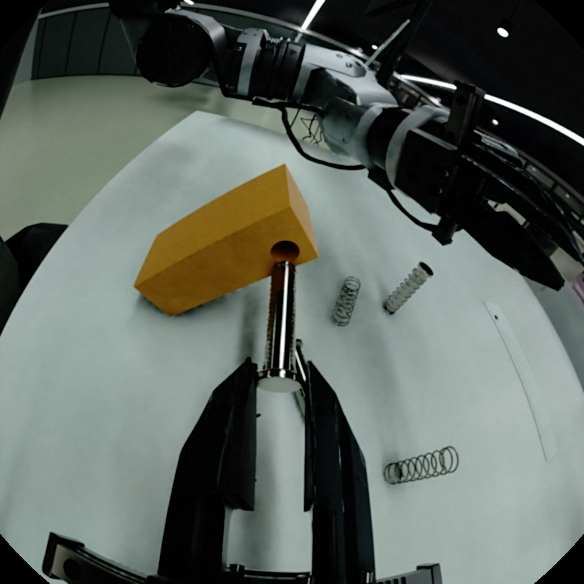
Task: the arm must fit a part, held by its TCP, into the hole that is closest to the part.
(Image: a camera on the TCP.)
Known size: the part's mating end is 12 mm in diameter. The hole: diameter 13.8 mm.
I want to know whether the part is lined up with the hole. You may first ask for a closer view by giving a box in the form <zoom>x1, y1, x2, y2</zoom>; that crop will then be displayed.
<zoom>210, 220, 370, 380</zoom>
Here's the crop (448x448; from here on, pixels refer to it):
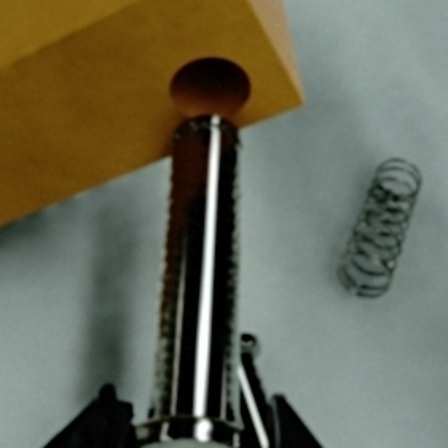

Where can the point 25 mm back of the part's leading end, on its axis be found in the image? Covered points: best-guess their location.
(201, 255)

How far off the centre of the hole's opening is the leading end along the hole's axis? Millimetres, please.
2.7 mm

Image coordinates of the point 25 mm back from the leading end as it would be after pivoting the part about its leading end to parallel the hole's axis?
(215, 253)

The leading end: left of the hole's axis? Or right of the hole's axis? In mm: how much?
1.0 mm left

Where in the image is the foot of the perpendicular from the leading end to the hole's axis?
(210, 100)

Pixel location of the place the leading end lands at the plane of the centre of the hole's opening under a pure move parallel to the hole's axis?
(207, 127)

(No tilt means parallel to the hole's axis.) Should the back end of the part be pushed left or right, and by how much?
Right, 5°

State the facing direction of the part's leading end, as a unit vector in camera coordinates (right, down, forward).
[0.02, -0.76, 0.65]

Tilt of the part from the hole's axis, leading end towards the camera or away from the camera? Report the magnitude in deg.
0 degrees

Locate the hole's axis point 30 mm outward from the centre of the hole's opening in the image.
(220, 229)

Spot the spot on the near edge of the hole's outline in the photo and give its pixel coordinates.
(208, 57)

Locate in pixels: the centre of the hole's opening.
(210, 90)

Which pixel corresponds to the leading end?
(207, 138)

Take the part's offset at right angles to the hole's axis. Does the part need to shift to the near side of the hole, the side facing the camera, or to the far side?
near

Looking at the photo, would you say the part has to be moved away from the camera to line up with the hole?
No
